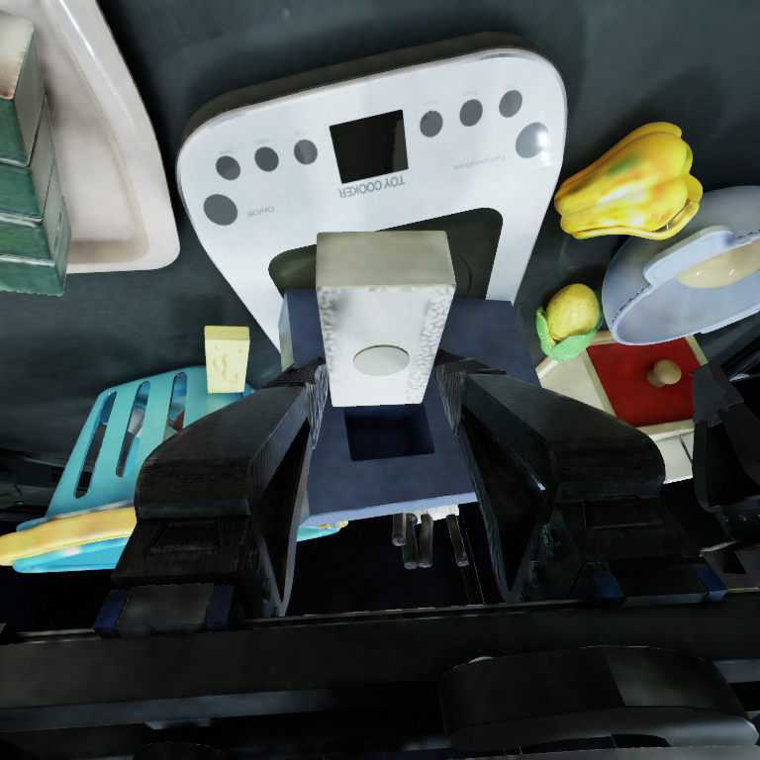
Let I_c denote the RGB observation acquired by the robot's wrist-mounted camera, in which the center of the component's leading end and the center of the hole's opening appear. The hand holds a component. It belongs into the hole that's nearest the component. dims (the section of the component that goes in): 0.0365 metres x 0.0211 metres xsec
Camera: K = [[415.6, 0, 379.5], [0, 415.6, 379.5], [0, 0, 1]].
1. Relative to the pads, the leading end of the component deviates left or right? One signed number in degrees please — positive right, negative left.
-1
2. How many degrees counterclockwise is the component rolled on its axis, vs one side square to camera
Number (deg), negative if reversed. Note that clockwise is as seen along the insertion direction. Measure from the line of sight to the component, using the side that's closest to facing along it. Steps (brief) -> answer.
Across its leading end, its midline runs from [331, 384] to [419, 381]
Square to the camera, that would run from [332, 380] to [419, 386]
So it's rolled about 7° counterclockwise
So: 7
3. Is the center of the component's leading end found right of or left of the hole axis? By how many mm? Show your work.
Leading end at [375, 383], hole at [389, 429]
Gap along the axis ≈ 24.6 mm
Pushed straight in, it lands at [359, 405]
Its miss has a component of 30.6 px left
Scale that way ≈ 2.05 px/mm
Offset = 30.6 / 2.05 = 14.9 mm
So: left, 14.9 mm
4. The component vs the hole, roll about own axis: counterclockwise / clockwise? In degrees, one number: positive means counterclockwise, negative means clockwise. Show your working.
Across its leading end, its midline runs from [331, 384] to [419, 381]
Matched to the hole, that would run from [332, 389] to [418, 376]
So it's rolled about 7° clockwise
So: -7
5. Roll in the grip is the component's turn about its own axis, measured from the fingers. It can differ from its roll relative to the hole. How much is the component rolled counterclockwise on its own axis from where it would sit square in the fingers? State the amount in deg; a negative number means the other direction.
1
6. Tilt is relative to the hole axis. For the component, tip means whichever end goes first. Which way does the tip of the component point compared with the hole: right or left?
Right
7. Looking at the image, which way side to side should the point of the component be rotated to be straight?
Left
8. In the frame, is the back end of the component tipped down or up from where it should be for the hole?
up
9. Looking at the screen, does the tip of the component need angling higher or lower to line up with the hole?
Higher
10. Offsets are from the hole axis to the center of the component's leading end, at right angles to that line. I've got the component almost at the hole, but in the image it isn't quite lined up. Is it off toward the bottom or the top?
top
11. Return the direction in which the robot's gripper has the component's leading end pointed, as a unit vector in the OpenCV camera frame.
[-0.04, 0.48, 0.88]
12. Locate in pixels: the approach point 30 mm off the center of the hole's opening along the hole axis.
[414, 405]
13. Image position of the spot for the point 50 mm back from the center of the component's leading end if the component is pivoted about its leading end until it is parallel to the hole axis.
[425, 315]
